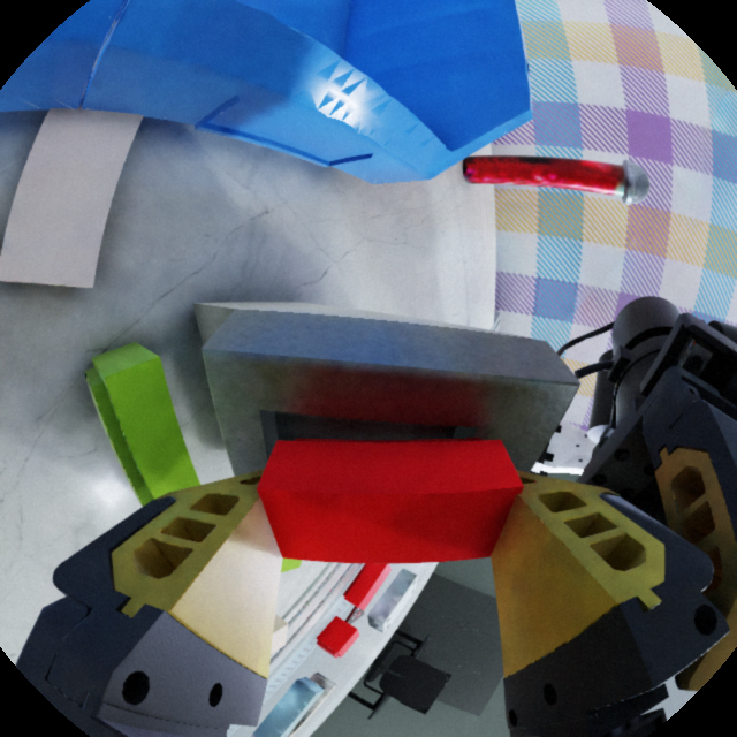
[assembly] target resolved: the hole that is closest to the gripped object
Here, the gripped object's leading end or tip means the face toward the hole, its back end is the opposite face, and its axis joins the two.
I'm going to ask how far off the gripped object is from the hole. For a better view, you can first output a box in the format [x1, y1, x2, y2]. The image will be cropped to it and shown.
[190, 290, 630, 730]
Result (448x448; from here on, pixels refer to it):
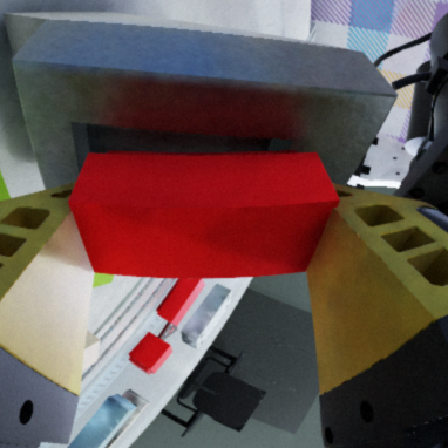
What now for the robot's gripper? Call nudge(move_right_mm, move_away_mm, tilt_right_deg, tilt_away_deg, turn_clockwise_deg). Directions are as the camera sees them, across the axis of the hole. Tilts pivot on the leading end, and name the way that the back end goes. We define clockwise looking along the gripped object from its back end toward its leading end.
nudge(-7.2, -2.8, 1, 9, 7)
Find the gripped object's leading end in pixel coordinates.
[202, 185]
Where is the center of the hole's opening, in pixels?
[178, 170]
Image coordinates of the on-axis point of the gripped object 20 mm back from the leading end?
[203, 236]
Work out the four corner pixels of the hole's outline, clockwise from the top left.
[70, 121], [293, 139], [264, 203], [82, 190]
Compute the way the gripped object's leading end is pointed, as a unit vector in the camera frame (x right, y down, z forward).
[0.03, -0.42, 0.91]
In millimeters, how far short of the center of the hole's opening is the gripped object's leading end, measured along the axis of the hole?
4.0 mm
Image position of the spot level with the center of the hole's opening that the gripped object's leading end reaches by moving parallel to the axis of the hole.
[201, 175]
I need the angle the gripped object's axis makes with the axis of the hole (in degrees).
9°
